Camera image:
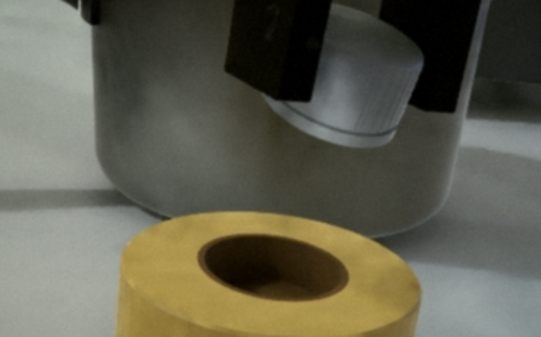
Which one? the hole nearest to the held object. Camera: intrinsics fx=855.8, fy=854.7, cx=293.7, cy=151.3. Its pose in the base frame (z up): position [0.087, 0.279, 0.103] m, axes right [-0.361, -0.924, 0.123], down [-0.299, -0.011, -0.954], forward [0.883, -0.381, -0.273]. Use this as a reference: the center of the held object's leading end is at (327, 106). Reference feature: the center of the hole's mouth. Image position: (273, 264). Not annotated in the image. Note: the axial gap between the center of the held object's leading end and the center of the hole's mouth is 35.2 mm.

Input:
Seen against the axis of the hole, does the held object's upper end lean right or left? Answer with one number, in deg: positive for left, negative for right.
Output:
-11

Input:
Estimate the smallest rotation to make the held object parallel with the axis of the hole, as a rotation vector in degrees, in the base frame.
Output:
[-5, 16, 0]

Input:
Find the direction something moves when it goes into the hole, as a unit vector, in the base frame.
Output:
[0.00, 0.00, -1.00]

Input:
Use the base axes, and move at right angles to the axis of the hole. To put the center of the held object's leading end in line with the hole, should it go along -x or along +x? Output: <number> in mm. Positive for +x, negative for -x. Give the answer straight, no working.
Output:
+3.9

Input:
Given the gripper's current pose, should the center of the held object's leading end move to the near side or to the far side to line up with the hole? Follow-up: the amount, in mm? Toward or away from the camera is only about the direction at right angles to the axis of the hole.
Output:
far side, 1.2 mm

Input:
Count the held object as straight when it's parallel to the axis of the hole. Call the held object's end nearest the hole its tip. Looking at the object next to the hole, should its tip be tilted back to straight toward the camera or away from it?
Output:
Its tip should be tilted back toward the camera.

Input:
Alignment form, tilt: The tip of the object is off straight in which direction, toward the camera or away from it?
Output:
The tip is off straight by 13° away from the camera.
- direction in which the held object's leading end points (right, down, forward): [-0.30, 0.83, 0.47]
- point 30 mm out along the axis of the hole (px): (290, 125)
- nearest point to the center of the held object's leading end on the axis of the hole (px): (293, 100)
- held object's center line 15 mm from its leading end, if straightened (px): (338, 29)
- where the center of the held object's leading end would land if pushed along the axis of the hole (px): (305, 271)
